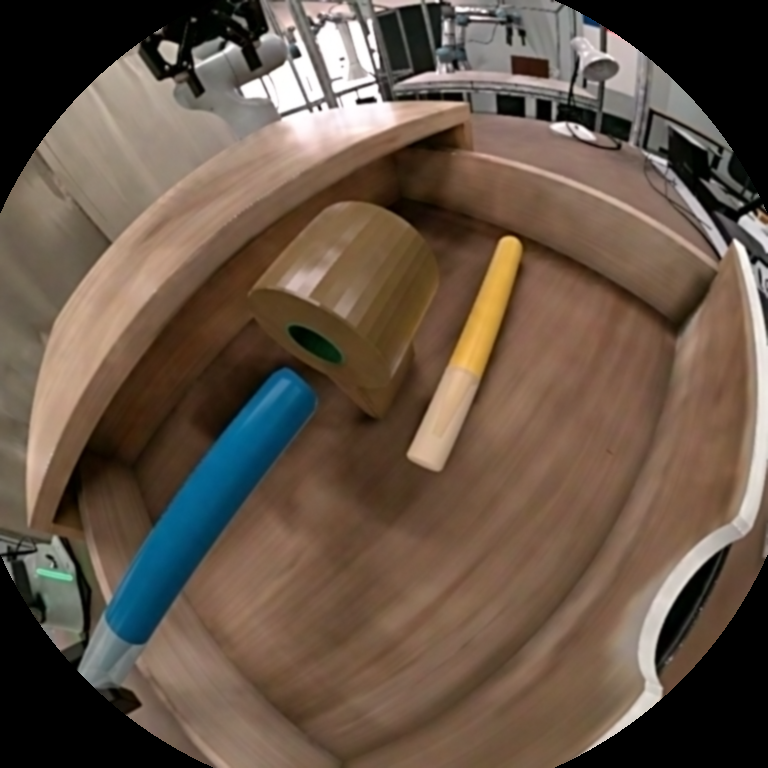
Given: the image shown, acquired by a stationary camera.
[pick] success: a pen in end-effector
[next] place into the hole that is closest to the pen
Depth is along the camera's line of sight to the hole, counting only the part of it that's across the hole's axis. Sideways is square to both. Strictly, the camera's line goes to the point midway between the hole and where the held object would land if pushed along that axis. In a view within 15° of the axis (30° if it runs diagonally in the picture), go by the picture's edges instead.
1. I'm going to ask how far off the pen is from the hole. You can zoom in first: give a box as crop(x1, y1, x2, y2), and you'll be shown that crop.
crop(80, 280, 430, 630)
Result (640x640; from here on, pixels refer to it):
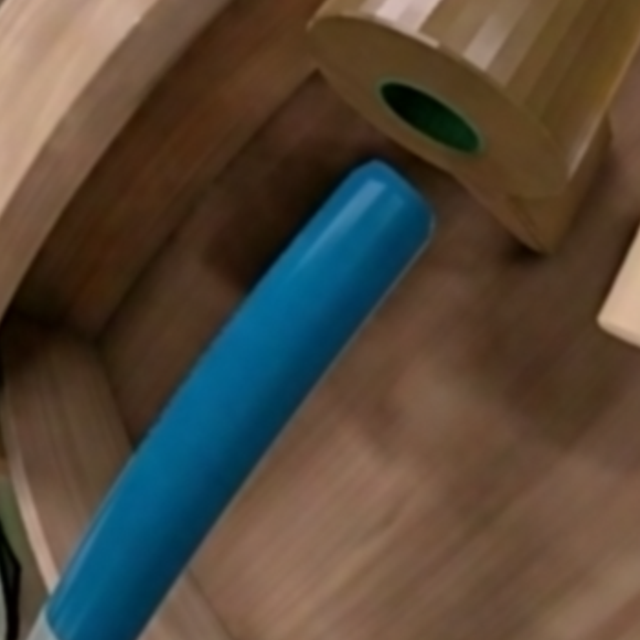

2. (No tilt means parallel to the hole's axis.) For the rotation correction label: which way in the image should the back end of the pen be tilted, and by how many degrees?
Right, 10°

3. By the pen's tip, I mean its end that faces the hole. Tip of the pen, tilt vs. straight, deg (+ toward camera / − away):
-5°

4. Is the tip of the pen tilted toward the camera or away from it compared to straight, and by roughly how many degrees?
Away from the camera, 5°

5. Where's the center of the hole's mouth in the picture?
(428, 118)

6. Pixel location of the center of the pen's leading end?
(404, 188)

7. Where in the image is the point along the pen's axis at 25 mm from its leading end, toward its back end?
(294, 322)

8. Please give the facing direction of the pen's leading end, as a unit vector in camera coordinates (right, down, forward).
[0.54, -0.73, 0.43]

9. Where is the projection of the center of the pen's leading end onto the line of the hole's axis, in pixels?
(390, 180)

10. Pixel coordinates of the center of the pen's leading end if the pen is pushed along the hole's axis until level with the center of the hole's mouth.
(442, 126)

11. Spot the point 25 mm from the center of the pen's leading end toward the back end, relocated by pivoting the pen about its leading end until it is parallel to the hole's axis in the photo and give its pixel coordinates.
(320, 338)
